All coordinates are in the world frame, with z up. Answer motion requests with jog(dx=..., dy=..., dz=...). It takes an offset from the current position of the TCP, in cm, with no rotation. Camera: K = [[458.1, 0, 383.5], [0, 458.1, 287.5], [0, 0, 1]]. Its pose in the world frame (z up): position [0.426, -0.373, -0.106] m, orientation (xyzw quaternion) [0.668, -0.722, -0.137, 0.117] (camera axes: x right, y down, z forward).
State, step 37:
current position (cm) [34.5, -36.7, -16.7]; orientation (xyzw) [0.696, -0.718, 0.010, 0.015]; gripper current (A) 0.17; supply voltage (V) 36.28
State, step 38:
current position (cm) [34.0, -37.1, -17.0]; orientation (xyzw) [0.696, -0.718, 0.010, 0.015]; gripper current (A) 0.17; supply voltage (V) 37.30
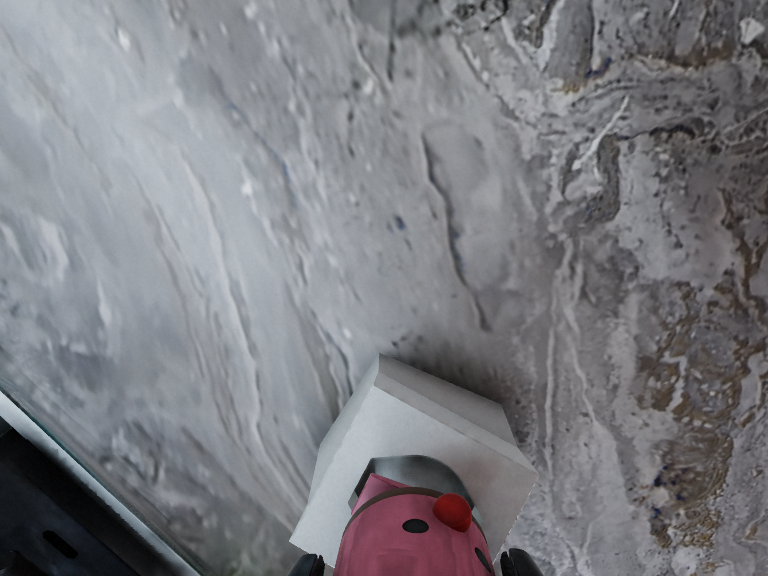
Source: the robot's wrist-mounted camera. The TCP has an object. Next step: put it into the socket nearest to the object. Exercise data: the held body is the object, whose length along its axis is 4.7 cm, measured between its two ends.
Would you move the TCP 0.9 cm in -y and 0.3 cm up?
jog(dx=0.0, dy=-0.9, dz=0.3)
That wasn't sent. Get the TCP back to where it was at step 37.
jog(dx=0.5, dy=0.4, dz=0.3)
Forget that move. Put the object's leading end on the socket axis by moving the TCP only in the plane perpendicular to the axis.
jog(dx=0.0, dy=0.0, dz=0.0)
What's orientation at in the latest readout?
[0.696, -0.718, 0.010, 0.015]
